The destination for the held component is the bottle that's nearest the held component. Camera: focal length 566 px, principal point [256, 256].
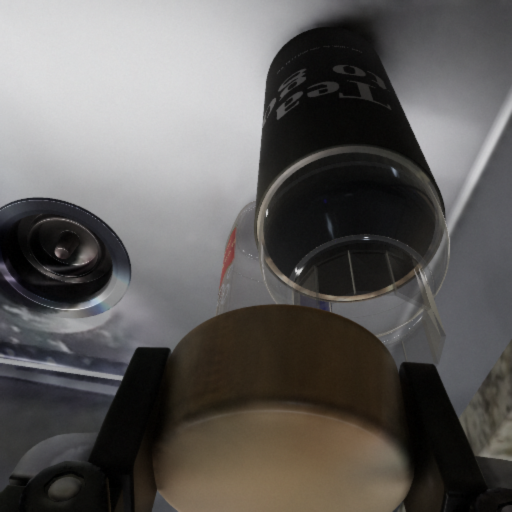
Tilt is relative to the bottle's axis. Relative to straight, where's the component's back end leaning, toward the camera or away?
It's leaning away from the camera.
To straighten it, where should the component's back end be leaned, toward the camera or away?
It should be leaned toward the camera.
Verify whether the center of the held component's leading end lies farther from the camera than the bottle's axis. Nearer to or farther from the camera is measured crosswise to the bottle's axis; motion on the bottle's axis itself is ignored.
no
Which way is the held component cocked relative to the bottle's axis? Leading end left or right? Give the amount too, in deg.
right, 1°
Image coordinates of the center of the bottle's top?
[367, 348]
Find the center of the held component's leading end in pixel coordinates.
[281, 385]
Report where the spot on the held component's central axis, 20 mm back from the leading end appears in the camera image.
[279, 470]
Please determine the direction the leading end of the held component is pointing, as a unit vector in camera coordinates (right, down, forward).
[0.05, -0.63, 0.77]
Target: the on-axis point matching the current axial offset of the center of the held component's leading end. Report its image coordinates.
[385, 452]
